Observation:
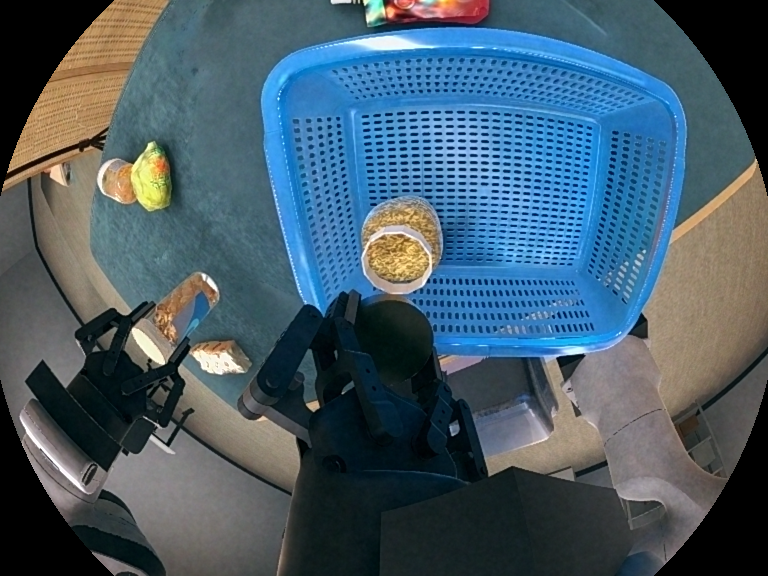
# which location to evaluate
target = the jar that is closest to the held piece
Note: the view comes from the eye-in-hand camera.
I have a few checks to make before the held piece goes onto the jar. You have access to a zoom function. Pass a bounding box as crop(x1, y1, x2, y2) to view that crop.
crop(290, 220, 500, 430)
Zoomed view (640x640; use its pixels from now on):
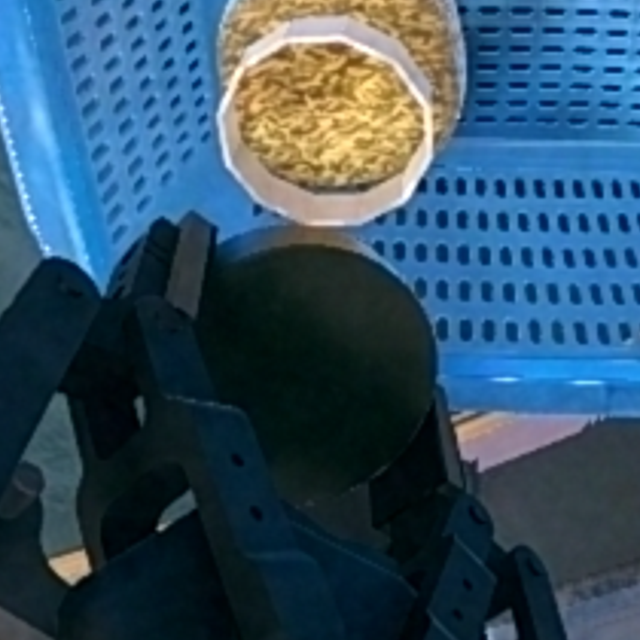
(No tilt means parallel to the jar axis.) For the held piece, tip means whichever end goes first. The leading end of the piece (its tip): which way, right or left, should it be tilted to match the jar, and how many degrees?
Right, 16°
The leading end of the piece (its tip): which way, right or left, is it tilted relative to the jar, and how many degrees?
Left, 16°
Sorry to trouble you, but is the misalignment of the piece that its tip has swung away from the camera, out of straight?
Yes
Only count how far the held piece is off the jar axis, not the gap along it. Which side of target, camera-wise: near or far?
Far.
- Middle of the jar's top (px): (323, 136)
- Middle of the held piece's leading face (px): (283, 353)
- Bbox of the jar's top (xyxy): [218, 36, 431, 225]
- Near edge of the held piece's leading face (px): (302, 222)
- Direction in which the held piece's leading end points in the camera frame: [-0.18, -0.26, 0.95]
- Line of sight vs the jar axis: 29°
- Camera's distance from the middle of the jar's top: 21.8 cm
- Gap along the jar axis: 50.9 mm
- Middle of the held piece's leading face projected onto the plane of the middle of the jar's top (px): (313, 231)
